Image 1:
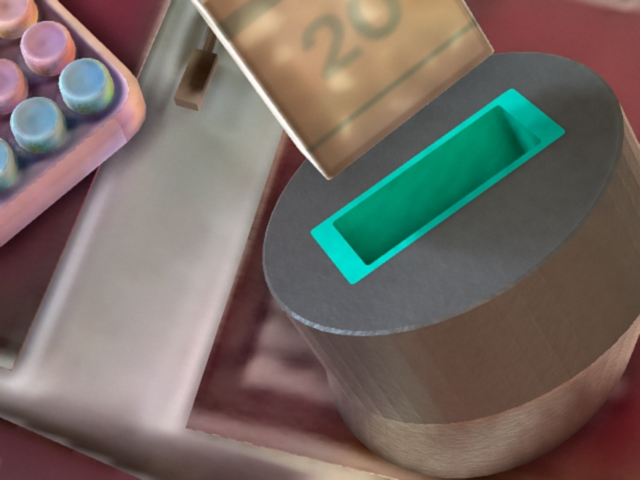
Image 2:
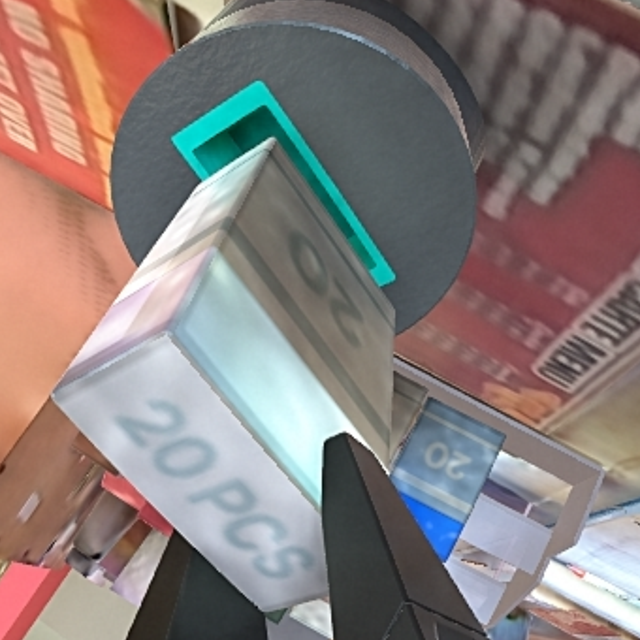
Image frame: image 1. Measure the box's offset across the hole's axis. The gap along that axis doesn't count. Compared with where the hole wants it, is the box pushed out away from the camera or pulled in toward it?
Pushed out

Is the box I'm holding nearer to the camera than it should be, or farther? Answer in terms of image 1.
It's farther than it should be.

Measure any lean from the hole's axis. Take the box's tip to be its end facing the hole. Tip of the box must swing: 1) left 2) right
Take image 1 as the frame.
1

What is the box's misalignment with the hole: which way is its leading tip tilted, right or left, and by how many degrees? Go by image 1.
Right, 3 degrees

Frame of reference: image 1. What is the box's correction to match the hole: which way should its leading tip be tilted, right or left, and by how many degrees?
Left, 3 degrees

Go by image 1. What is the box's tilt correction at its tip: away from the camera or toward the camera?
The tip needs 3° away from the camera.
